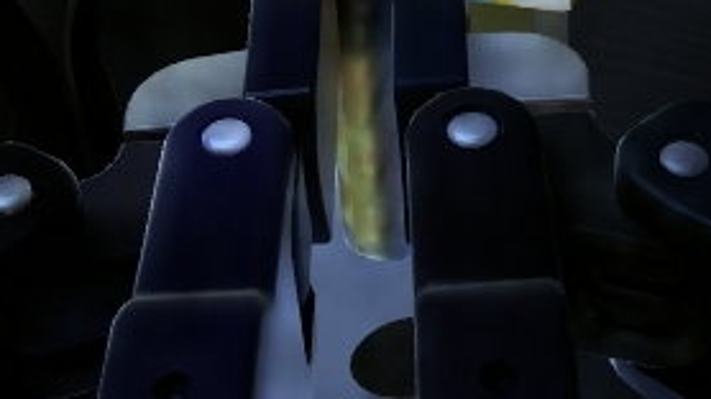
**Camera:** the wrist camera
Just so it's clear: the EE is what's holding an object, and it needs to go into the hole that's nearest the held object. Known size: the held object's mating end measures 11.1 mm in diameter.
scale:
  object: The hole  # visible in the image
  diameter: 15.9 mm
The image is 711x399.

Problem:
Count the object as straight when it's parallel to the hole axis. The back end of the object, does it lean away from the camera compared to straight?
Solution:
No
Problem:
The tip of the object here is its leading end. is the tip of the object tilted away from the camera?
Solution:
yes
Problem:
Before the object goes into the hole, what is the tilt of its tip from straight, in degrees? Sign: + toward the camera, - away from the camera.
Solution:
-7°
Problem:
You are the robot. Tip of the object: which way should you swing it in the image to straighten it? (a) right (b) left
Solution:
a
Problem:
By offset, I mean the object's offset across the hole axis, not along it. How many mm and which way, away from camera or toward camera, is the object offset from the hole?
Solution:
3 mm away from the camera.
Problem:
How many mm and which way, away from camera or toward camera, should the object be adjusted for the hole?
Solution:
3 mm toward the camera.
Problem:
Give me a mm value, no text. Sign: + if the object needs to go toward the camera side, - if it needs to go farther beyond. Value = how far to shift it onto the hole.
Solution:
3
